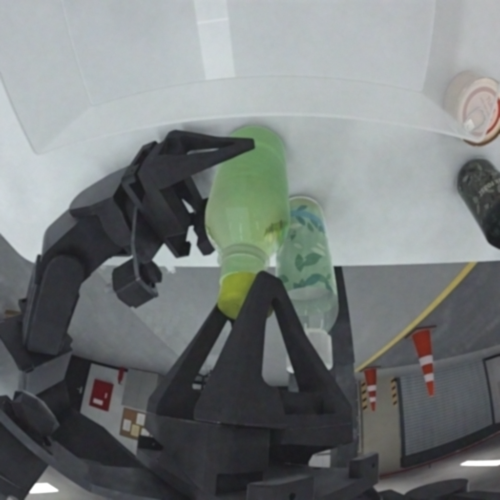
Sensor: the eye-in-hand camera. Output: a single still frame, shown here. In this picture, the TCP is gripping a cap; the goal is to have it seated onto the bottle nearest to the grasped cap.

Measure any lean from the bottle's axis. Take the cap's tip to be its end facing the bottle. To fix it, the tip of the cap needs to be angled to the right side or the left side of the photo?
It needs to be angled to the left side.

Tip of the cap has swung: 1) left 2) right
2

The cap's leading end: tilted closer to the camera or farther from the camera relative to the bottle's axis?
farther

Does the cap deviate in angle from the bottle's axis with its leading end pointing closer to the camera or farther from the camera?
farther

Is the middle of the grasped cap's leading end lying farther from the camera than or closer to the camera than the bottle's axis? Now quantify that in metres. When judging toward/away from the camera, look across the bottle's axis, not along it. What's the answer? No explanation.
closer, 0.0056 m
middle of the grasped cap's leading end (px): [248, 288]
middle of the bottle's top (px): [241, 284]
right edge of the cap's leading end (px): [275, 292]
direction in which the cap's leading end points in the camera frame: [0.14, -0.74, 0.66]
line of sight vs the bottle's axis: 59°
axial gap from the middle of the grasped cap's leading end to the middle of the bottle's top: 0.0058 m
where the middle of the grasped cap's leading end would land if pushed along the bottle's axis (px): [249, 279]
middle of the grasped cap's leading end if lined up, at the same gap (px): [240, 292]
